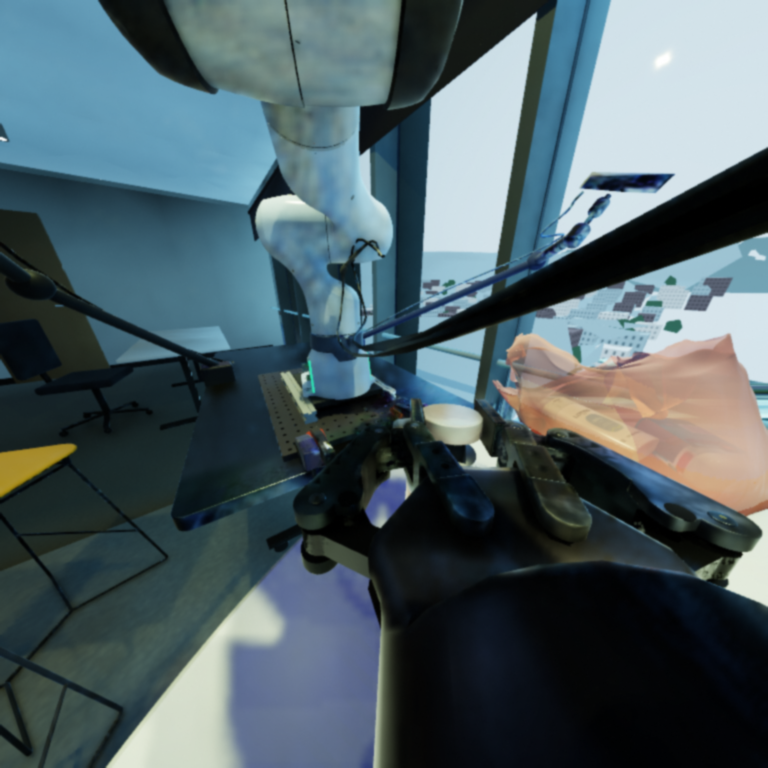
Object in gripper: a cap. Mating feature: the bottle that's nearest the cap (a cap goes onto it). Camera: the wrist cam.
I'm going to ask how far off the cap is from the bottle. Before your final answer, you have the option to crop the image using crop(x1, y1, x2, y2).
crop(400, 380, 500, 480)
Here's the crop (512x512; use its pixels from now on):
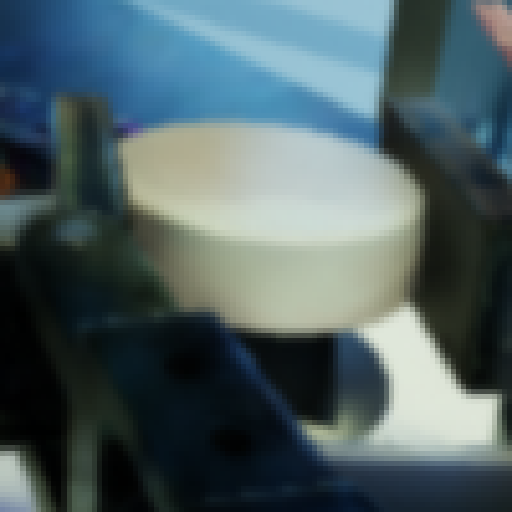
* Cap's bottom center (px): (252, 259)
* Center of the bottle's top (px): (254, 360)
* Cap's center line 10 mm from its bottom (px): (257, 187)
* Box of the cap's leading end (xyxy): [98, 198, 416, 337]
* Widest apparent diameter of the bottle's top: 272 px
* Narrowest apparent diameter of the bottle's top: 157 px
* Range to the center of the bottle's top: 17.3 cm
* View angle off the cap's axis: 65 degrees
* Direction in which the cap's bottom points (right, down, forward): [0.00, 0.97, 0.25]
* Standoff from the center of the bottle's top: 15 mm
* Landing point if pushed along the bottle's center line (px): (238, 356)
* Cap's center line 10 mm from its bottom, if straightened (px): (261, 192)

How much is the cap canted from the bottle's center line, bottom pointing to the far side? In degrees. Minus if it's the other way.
-7

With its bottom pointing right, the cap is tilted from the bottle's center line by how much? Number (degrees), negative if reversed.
3

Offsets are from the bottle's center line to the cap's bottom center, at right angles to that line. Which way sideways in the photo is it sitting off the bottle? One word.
left

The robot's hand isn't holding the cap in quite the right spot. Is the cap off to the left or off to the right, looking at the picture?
It's off to the left.
